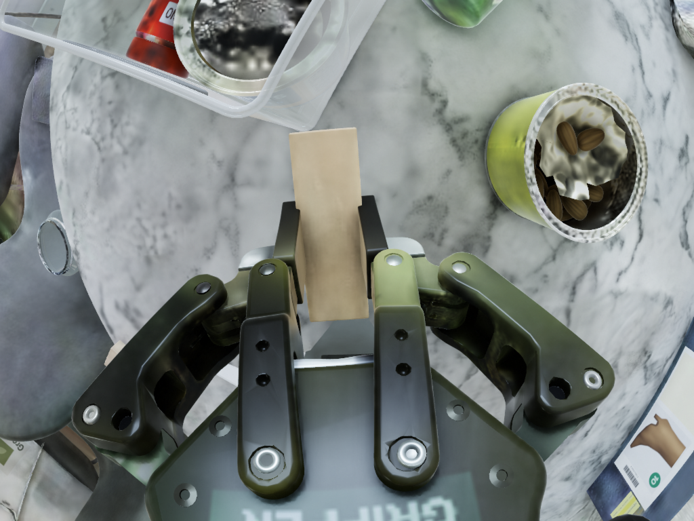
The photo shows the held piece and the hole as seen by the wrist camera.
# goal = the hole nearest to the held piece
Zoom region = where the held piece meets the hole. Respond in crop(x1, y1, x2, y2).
crop(200, 90, 560, 450)
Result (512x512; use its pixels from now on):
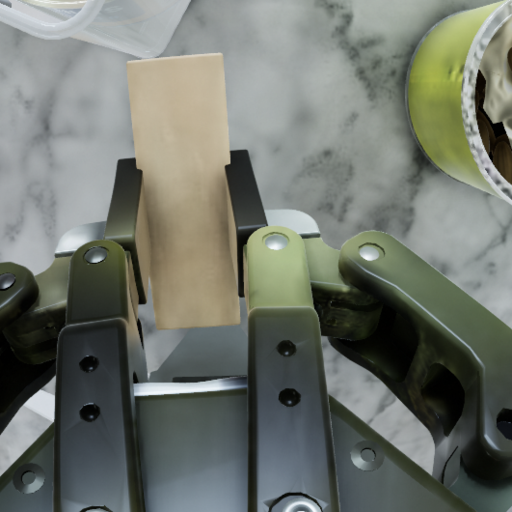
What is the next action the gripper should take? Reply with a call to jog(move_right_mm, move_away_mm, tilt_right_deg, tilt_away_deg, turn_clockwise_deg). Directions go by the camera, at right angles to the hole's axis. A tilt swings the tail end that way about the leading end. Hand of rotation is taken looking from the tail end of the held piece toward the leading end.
jog(2.7, 0.4, 1, 3, 3)
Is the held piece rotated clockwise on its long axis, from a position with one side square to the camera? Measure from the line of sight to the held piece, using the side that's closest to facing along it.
Yes
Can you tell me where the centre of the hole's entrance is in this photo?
(211,390)
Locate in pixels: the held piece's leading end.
(198,316)
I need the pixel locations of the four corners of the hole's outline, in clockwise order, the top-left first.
(172,377), (253,374), (255,404), (167,406)
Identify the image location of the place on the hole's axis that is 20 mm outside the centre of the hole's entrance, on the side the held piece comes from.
(208,336)
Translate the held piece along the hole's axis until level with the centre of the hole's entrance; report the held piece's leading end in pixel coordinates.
(203,391)
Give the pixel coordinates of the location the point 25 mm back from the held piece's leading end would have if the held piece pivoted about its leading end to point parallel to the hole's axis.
(193,237)
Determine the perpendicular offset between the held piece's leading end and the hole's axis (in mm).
2.7
